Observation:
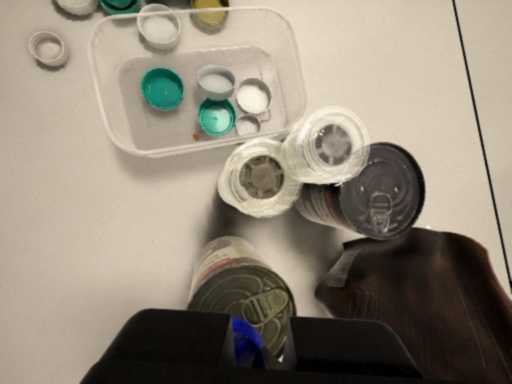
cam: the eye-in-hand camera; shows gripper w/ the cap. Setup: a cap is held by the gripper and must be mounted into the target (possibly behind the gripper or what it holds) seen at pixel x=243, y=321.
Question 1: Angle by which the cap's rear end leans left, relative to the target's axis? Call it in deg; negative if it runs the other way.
+15
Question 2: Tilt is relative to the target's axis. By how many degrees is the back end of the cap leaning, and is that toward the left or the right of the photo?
15°, toward the left.
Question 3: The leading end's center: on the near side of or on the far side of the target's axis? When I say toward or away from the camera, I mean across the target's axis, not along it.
Far side
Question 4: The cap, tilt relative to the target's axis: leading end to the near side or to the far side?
Near side
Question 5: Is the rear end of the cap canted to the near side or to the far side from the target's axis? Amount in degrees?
Far side, 9 degrees
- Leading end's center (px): (229, 344)
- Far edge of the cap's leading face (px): (237, 371)
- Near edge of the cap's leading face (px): (222, 315)
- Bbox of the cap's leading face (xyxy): [197, 315, 262, 371]
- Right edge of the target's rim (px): (294, 304)
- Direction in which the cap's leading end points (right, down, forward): [0.03, -0.19, 0.98]
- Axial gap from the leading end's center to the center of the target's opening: 9.9 mm
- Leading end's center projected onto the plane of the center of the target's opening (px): (228, 334)
